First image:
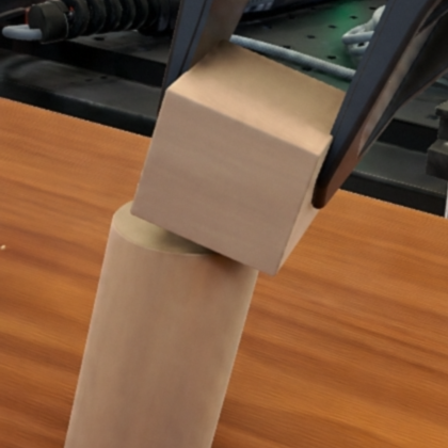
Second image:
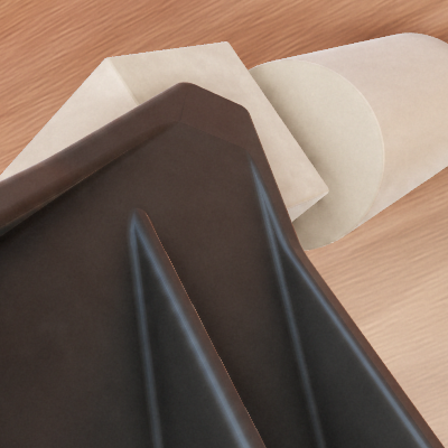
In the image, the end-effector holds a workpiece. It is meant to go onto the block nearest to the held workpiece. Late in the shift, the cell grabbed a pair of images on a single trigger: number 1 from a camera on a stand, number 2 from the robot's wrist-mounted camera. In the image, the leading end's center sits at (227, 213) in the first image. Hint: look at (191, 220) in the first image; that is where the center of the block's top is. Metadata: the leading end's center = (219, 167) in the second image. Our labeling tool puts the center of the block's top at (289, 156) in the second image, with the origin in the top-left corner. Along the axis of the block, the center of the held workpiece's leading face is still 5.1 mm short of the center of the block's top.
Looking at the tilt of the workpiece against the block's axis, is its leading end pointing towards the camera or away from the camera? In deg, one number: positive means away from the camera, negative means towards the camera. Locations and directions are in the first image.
10
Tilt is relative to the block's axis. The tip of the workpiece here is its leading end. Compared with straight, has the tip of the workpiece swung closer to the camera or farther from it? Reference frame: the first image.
farther
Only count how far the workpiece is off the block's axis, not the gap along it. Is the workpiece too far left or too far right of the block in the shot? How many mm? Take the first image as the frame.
Right, 6.9 mm
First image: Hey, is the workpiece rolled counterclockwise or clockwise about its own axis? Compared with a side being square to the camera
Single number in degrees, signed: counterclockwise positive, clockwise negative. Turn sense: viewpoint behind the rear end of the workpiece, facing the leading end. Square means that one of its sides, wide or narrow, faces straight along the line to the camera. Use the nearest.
-11
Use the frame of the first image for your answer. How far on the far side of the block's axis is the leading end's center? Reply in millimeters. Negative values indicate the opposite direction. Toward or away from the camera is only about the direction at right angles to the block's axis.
-7.6
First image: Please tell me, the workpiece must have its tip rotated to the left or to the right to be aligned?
To the right.
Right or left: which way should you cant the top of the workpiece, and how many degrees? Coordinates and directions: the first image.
Left, 13 degrees
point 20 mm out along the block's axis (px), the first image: (196, 127)
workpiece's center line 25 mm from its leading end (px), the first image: (263, 106)
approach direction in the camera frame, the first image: [-0.10, 0.93, 0.36]
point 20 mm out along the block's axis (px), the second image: (249, 170)
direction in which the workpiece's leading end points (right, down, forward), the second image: [0.53, -0.17, 0.83]
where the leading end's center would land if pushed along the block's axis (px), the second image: (230, 164)
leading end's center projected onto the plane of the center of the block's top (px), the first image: (225, 237)
